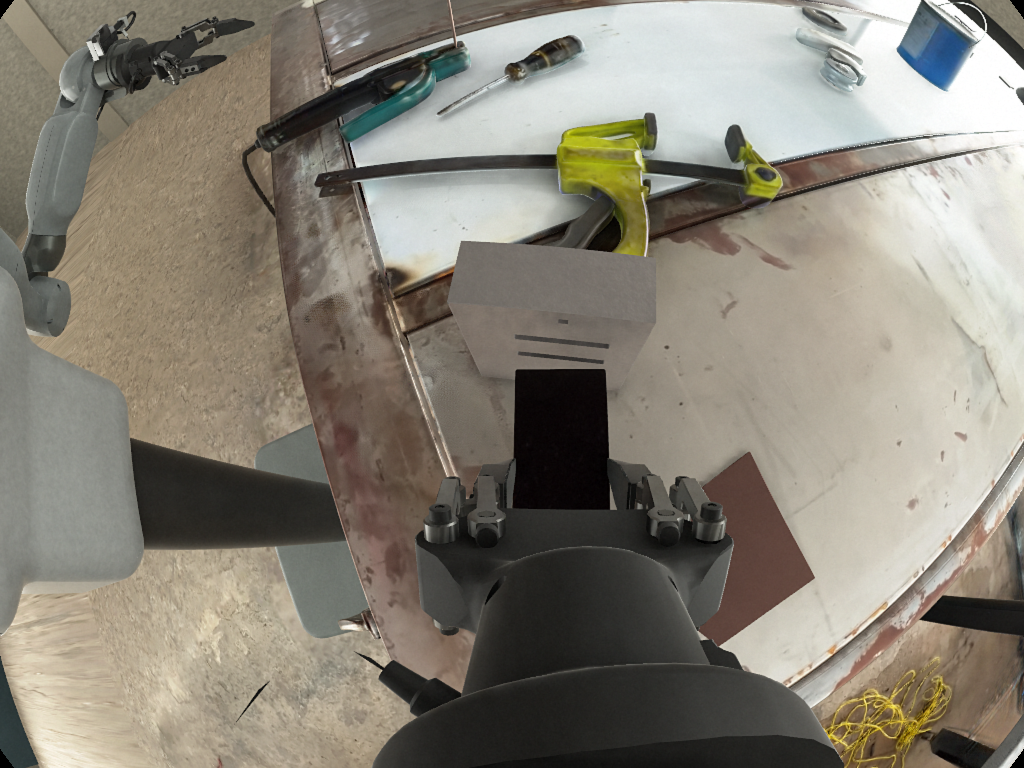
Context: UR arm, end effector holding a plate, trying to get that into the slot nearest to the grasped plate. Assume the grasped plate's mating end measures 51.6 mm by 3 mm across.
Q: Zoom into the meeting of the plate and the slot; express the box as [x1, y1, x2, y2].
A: [470, 320, 740, 590]
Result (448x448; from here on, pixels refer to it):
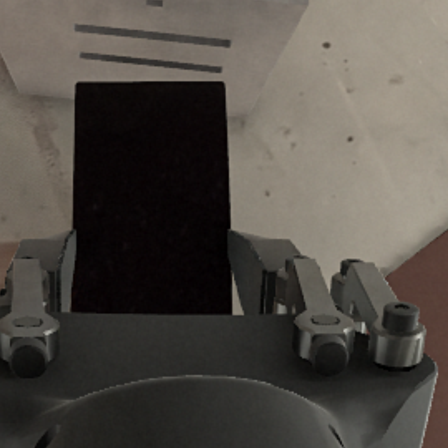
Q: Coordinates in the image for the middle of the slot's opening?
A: (152, 35)
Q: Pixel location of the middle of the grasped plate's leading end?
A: (150, 82)
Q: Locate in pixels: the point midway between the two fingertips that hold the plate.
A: (151, 239)
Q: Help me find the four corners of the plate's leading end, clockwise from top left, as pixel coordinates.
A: (75, 81), (225, 80), (224, 83), (75, 84)
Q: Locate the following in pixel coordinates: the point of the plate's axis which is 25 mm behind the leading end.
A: (151, 153)
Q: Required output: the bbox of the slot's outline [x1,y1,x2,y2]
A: [72, 23, 233, 48]
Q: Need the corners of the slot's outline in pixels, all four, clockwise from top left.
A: (72, 23), (233, 40), (230, 48), (73, 31)
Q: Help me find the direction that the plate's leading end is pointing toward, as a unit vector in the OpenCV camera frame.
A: [0.02, -0.95, 0.31]
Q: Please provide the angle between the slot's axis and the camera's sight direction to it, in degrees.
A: 67
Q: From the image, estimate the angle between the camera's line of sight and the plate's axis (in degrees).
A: 70
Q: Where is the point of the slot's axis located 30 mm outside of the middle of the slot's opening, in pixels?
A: (143, 118)
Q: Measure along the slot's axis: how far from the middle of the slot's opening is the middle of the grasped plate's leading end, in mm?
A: 16.4 mm
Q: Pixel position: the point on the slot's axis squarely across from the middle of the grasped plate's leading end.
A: (147, 79)
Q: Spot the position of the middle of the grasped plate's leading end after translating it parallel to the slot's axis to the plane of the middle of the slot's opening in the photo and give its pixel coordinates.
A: (155, 38)
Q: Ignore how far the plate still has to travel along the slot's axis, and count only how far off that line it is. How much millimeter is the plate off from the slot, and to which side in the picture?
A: 1.1 mm to the right
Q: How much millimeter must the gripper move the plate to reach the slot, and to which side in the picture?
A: 1.1 mm to the left
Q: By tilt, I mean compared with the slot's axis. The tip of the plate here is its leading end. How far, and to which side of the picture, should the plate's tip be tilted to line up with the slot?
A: 7° to the right
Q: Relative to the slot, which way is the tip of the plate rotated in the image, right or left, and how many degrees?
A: Left, 7 degrees
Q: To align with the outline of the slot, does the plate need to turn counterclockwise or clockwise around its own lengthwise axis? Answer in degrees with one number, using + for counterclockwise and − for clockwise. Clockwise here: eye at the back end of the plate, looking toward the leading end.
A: 0
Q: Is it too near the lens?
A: No
